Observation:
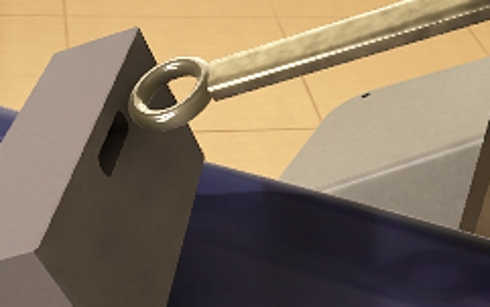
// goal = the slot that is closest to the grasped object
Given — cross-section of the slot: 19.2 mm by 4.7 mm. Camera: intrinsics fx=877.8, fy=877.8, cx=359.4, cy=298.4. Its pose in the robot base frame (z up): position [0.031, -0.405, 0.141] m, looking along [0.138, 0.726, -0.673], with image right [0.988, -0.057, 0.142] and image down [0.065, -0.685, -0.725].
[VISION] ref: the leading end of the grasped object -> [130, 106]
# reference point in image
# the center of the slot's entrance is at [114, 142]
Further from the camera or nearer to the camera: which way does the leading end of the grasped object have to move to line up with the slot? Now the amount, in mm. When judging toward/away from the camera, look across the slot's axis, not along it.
7 mm nearer
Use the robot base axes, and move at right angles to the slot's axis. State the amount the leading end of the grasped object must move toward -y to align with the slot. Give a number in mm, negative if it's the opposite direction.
9
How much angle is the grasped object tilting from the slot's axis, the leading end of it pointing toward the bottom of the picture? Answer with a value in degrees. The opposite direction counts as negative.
0
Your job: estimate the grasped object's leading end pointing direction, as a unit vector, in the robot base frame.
[-0.89, 0.07, -0.45]
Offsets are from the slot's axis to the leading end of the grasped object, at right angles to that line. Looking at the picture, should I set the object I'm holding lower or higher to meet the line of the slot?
lower
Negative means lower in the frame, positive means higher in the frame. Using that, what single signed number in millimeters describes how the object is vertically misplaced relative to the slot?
+6 mm
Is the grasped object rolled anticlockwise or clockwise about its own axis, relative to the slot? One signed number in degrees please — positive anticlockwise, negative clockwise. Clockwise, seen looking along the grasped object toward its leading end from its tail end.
13
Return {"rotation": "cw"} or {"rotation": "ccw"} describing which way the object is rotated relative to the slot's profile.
{"rotation": "ccw"}
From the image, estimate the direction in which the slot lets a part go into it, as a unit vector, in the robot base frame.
[-0.90, 0.05, -0.44]
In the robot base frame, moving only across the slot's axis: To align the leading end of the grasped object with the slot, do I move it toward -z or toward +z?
-z
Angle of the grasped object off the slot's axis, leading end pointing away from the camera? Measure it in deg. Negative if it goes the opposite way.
1
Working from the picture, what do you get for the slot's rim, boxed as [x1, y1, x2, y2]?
[98, 110, 128, 176]
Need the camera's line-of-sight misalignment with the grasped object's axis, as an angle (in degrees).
66
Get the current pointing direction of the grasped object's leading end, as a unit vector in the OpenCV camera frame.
[-0.95, 0.22, 0.23]
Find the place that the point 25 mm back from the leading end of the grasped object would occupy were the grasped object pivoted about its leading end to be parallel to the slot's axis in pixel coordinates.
[250, 69]
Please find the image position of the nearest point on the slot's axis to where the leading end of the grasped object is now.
[125, 139]
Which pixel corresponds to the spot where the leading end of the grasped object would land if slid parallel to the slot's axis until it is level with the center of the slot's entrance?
[119, 109]
